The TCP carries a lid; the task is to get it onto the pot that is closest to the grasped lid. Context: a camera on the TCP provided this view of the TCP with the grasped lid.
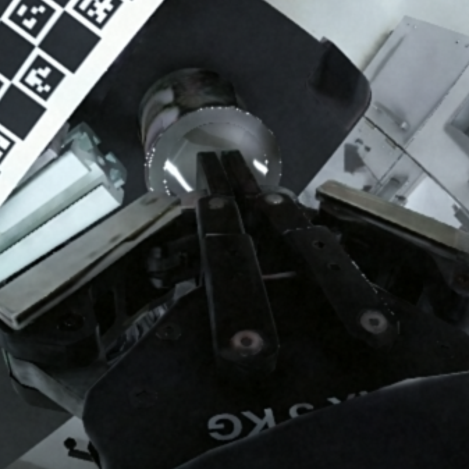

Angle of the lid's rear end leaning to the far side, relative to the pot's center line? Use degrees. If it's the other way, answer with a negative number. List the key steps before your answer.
If it were straight, the lid would be seen about 28° from end-on
It's seen about 24° from end-on
Its rear end leans 28 - 24 = 4° to the near side, so its leading end points to the far side
=> -4
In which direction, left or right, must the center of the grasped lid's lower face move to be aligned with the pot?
left
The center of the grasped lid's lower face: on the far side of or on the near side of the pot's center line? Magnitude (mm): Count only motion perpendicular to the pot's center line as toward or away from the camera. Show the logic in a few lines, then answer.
Leading end at (215, 171), pot at (206, 172)
Gap along the axis ≈ 13.2 mm
Pushed straight on, it lands at (211, 157)
Its miss has a component of 13.3 px to the near side
Scale that way ≈ 2.03 px/mm
Offset = 13.3 / 2.03 = 6.6 mm
=> 6.6 mm to the near side
